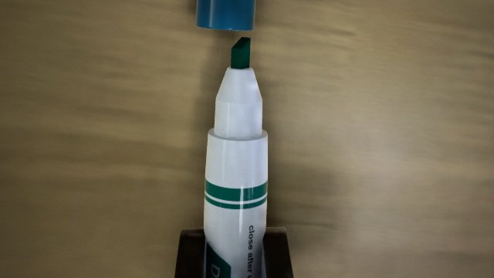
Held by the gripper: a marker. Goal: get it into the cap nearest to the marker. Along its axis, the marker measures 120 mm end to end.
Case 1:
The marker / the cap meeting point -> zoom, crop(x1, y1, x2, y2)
crop(140, 0, 310, 170)
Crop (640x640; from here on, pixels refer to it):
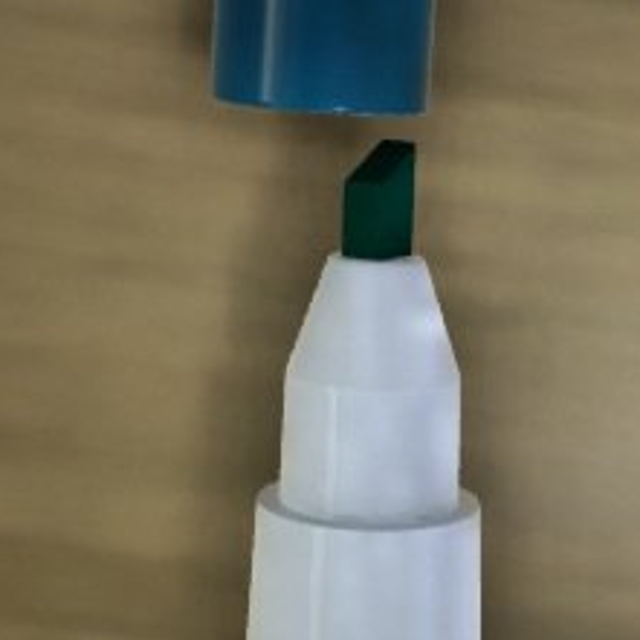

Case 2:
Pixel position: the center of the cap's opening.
x=319, y=106

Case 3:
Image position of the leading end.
x=388, y=141

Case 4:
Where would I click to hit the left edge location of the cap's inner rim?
x=222, y=99

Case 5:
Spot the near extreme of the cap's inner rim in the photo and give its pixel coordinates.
x=317, y=112

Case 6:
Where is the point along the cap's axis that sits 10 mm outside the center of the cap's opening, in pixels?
x=311, y=255

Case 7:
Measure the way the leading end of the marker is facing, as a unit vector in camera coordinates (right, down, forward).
[0.04, -0.96, -0.28]

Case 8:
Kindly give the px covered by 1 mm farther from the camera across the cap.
0.8

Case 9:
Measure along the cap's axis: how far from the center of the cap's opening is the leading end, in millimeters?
2 mm

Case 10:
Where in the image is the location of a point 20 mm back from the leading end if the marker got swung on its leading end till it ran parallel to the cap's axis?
x=368, y=433

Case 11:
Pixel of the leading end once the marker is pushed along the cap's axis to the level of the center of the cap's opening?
x=389, y=113

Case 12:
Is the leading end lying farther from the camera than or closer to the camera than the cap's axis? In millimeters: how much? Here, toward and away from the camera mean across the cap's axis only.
Can't tell exactly from this view: probably between 11 mm closer and 3 mm farther. I'd look again from closer, or from another side.

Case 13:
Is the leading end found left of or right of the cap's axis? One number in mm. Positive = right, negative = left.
5

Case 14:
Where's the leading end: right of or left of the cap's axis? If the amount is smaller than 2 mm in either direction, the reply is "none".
Right

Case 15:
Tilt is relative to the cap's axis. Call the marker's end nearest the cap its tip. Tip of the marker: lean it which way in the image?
Right

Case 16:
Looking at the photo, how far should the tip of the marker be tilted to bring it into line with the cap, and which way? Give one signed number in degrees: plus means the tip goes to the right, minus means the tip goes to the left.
2°
